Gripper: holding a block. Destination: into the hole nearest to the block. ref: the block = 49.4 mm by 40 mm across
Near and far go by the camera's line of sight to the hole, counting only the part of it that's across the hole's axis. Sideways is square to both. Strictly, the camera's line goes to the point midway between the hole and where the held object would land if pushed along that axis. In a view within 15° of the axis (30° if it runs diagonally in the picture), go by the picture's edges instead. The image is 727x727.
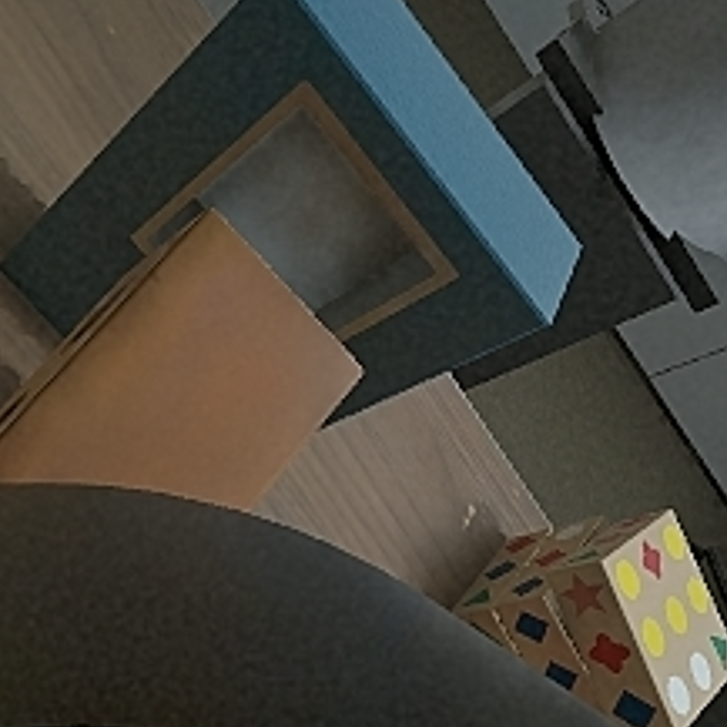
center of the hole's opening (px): (280, 255)
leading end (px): (235, 315)
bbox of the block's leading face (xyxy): [127, 202, 368, 397]
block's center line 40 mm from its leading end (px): (105, 463)
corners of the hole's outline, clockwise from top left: (146, 239), (302, 102), (437, 273), (263, 372)
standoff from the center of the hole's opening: 24 mm
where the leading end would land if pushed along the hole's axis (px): (282, 254)

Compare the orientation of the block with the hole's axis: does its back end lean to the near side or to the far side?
far side

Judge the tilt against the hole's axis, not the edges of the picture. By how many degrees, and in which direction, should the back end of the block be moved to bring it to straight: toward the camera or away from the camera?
24°, toward the camera

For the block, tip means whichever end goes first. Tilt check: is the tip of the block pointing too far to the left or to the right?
right

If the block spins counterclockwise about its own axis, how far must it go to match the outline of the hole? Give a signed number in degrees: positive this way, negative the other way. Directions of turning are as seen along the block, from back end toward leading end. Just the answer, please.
-2
